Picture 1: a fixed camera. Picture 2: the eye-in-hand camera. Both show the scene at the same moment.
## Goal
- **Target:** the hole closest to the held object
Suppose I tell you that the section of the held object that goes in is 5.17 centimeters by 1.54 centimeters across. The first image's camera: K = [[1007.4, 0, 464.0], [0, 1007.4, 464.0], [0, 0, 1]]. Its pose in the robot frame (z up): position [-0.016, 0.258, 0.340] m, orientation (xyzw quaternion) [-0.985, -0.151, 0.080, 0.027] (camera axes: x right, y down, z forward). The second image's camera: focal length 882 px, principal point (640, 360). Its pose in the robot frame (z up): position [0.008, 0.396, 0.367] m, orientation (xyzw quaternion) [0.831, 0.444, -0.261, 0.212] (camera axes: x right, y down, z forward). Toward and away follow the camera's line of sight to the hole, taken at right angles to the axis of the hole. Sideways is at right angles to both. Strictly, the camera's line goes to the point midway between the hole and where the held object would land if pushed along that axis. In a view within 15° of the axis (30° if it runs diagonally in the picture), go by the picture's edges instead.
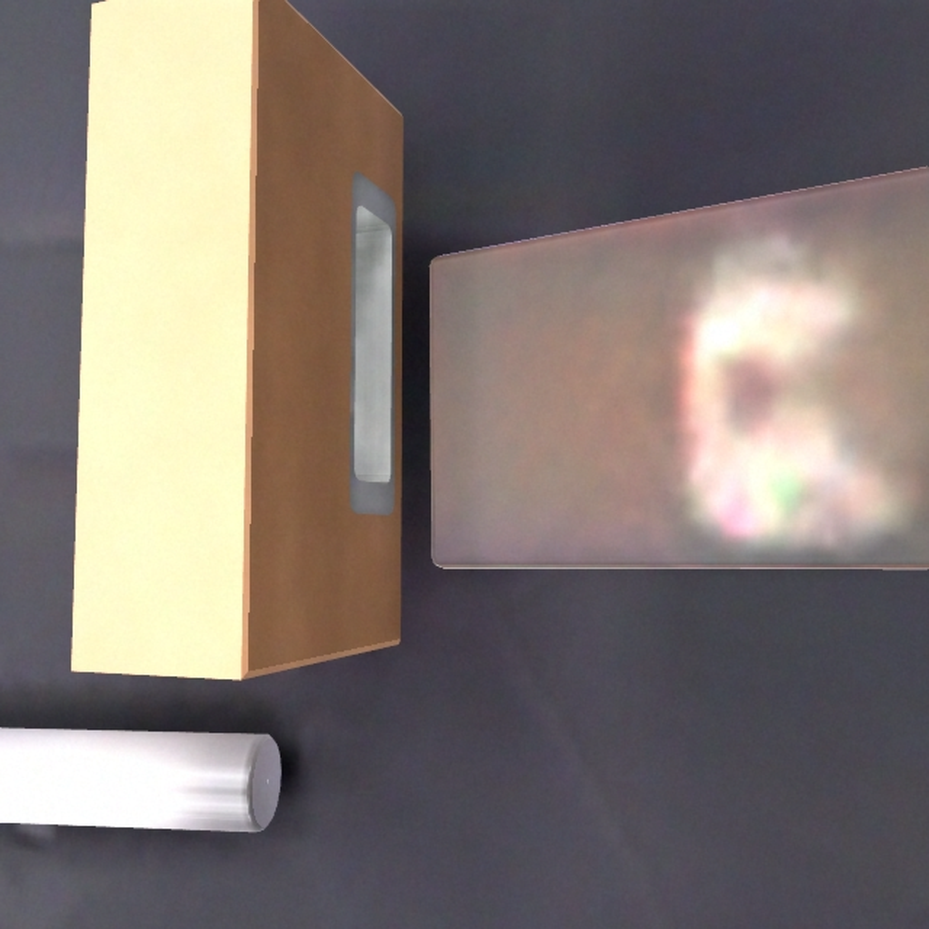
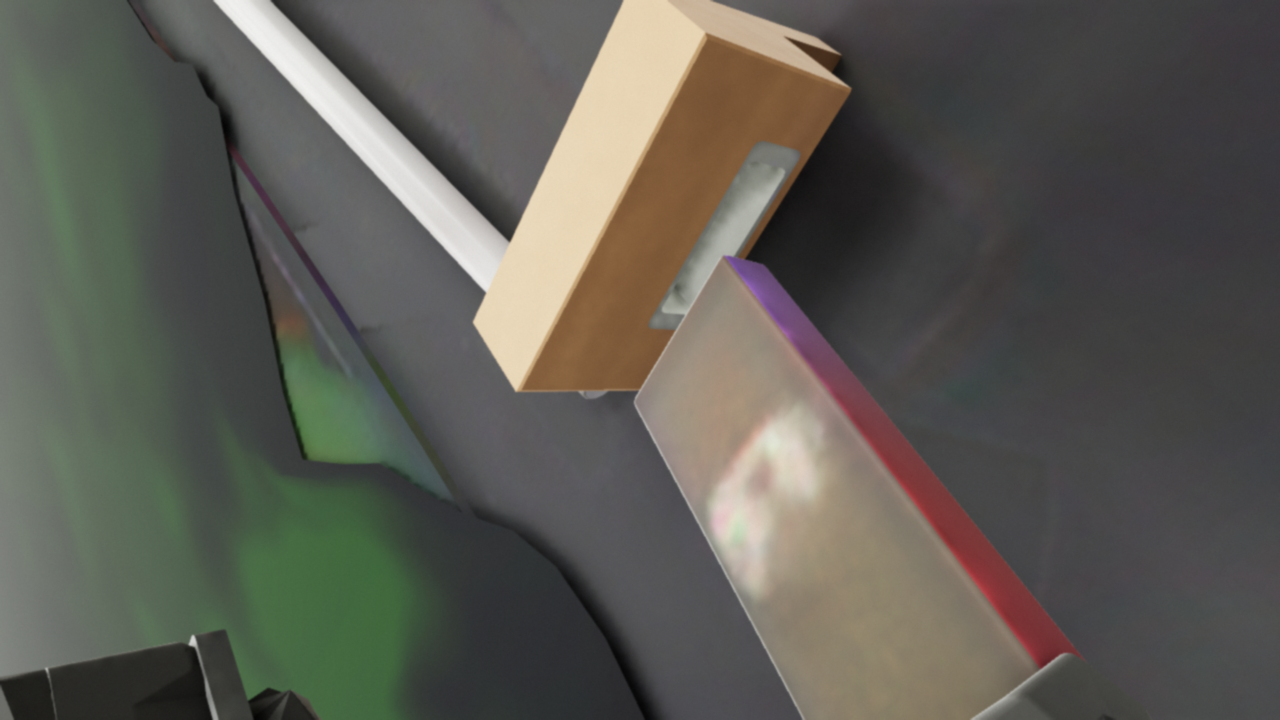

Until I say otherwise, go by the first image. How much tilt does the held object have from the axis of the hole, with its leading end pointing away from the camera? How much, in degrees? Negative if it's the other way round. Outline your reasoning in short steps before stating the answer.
If it were straight, the held object would be seen about 69° from end-on
It's seen about 59° from end-on
Its back end leans 69 - 59 = 10° closer to the camera, so its leading end points farther from the camera
Final answer: +10
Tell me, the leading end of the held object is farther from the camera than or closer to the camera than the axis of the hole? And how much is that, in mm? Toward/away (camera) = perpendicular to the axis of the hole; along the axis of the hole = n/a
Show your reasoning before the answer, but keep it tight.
The first image: leading end at (449, 414), hole at (374, 347)
The second image: leading end at (695, 333), hole at (721, 243)
Let g be the gap along the axis, d the offset away from the first image's camera, and s the offset downward in the first image
s ≈ 12.9 mm
In the first image it looks 11.7 mm out along the axis: 0.91 g + 0.42 d - 0.02 s = 11.7
In the second image it looks -21.6 mm across the axis (right is positive): 0.57 d - 0.82 s = -21.6
Solving: g = 22.1 mm, d = -19.3 mm
Final answer: closer, 19.3 mm
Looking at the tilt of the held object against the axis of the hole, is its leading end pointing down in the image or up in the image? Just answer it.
down
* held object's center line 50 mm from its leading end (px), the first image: (744, 389)
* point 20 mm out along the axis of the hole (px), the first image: (471, 339)
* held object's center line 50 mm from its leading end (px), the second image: (782, 468)
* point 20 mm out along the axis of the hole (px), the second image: (761, 285)
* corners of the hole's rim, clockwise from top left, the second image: (750, 160), (787, 169), (697, 315), (659, 312)
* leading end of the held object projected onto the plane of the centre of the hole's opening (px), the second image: (653, 283)
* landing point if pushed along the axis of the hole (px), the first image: (333, 420)
